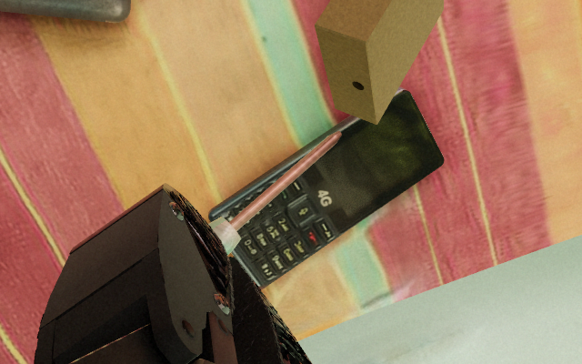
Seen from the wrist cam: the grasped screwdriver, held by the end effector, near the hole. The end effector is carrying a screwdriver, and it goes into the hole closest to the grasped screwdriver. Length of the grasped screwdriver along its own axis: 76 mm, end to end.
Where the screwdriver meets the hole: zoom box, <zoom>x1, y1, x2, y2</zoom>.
<zoom>250, 10, 420, 180</zoom>
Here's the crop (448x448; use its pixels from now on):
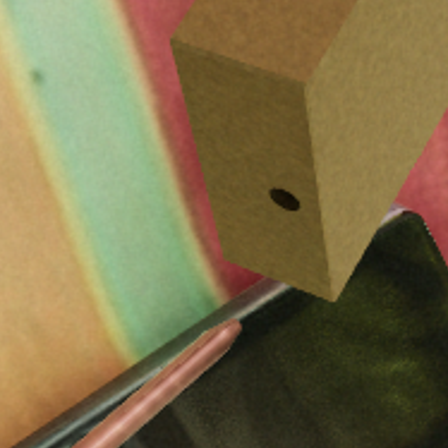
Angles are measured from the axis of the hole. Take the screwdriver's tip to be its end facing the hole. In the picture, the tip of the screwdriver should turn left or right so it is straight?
left
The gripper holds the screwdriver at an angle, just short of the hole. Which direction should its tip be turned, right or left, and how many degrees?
Left, 16.6 degrees
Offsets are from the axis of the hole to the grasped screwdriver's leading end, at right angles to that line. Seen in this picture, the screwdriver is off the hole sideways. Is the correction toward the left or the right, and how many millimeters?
Toward the left, 3.1 mm
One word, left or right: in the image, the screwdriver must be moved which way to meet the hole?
left
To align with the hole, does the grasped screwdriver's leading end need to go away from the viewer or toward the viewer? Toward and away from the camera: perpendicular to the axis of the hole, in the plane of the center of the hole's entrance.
away
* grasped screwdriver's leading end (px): (236, 323)
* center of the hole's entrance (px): (284, 199)
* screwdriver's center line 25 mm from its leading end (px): (102, 440)
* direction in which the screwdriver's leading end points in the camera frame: [0.72, -0.63, 0.28]
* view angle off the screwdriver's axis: 66.9°
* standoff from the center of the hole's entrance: 2.05 cm
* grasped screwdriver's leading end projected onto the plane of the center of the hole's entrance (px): (306, 206)
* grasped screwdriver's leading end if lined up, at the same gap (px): (214, 315)
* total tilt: 16.6°
